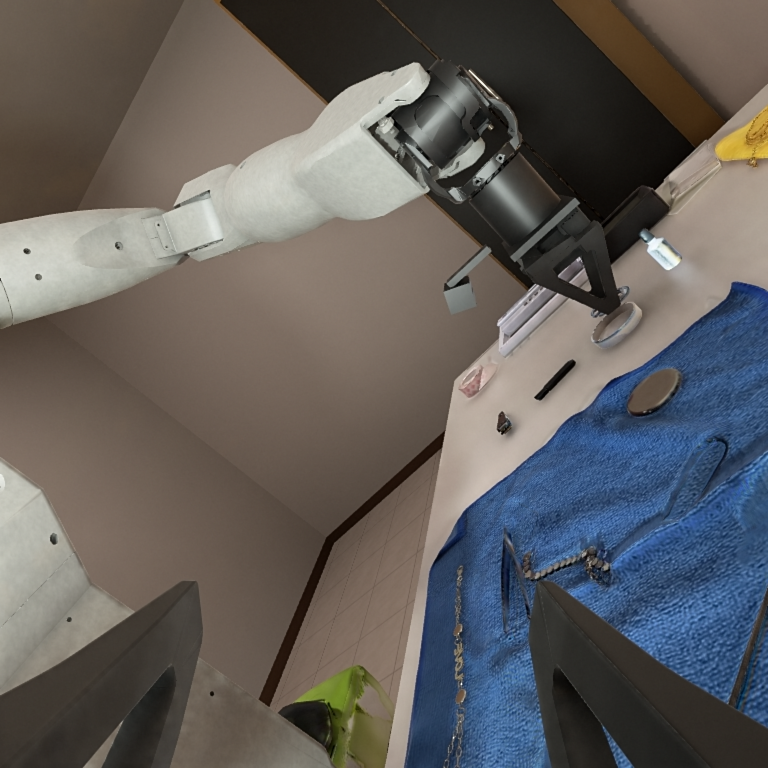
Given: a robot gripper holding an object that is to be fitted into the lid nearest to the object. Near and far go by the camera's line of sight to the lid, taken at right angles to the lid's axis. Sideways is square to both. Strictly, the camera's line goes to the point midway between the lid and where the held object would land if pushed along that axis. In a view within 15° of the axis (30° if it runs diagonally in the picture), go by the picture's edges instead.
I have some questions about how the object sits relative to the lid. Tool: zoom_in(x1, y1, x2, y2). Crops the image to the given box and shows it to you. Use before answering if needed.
zoom_in(540, 250, 650, 360)
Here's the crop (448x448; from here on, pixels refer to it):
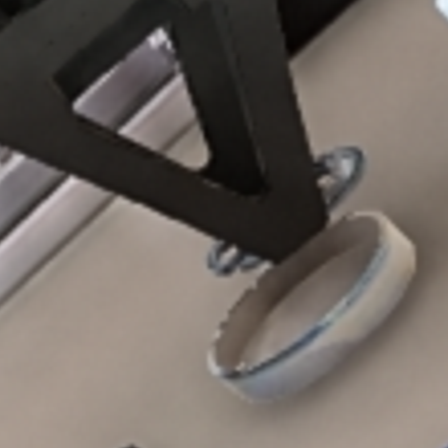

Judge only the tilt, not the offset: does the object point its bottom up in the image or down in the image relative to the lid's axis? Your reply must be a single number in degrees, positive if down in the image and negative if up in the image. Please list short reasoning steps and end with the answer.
Bottom at (289, 217)
10 mm back along its center line: (260, 185)
If it were straight, that would be at (257, 187)
The difference has a component of 3.5 px up in the image
At about 4.85 px/mm, that's 3.5 / 4.85 = 0.7 mm
Its top leans asin(0.7 / 10) = 4° that way, so its bottom points down in the image
=> 4

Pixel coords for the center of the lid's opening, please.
(295, 293)

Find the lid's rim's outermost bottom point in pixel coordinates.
(215, 366)

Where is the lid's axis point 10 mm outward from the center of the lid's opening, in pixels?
(263, 263)

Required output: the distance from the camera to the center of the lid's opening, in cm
54.9 cm

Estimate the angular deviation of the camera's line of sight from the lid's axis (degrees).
70

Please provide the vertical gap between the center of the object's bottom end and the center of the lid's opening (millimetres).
8.6

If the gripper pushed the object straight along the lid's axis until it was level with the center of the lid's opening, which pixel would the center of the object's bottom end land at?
(316, 242)
